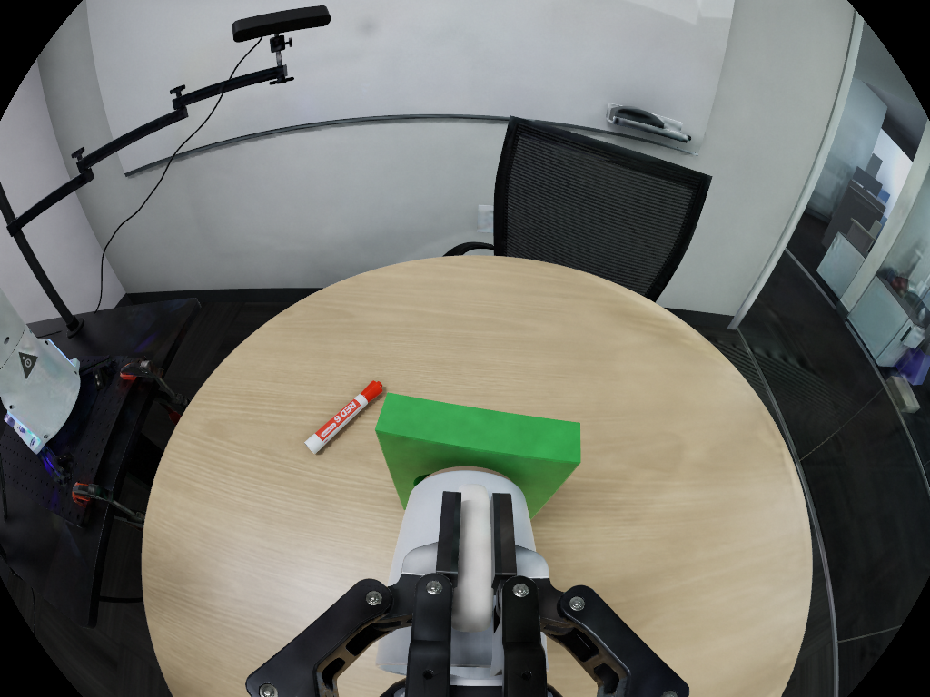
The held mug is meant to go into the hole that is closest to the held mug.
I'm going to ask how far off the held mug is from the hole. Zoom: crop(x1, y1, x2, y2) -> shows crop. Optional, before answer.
crop(230, 317, 610, 697)
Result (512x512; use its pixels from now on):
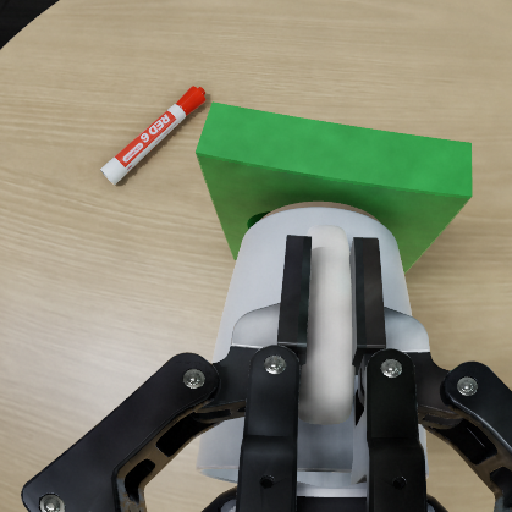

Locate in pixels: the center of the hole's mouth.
[316, 238]

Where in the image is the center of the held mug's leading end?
[319, 242]

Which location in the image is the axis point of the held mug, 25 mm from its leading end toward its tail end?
[318, 283]

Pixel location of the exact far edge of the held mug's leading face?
[316, 275]

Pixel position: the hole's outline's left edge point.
[247, 225]

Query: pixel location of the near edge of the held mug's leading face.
[324, 200]

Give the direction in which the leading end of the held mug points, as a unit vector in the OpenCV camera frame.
[0.03, -0.53, 0.85]

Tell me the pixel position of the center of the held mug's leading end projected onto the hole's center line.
[313, 257]

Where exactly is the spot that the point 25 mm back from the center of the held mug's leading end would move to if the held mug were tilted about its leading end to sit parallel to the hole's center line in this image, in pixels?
[312, 287]

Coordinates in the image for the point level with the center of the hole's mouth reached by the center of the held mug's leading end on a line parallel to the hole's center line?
[323, 221]

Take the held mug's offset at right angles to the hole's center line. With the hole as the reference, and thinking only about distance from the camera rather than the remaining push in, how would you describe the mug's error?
Closer to the camera than the target

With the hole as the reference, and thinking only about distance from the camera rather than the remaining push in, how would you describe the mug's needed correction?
Further from the camera

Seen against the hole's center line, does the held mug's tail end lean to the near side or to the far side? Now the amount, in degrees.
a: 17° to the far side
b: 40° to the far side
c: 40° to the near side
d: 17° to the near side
d

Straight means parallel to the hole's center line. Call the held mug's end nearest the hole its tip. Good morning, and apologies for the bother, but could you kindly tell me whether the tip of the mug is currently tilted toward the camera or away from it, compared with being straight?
Away

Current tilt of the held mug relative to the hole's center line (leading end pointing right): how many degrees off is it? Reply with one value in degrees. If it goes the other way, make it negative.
-6

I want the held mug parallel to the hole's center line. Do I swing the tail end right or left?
Left

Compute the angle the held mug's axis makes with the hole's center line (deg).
18
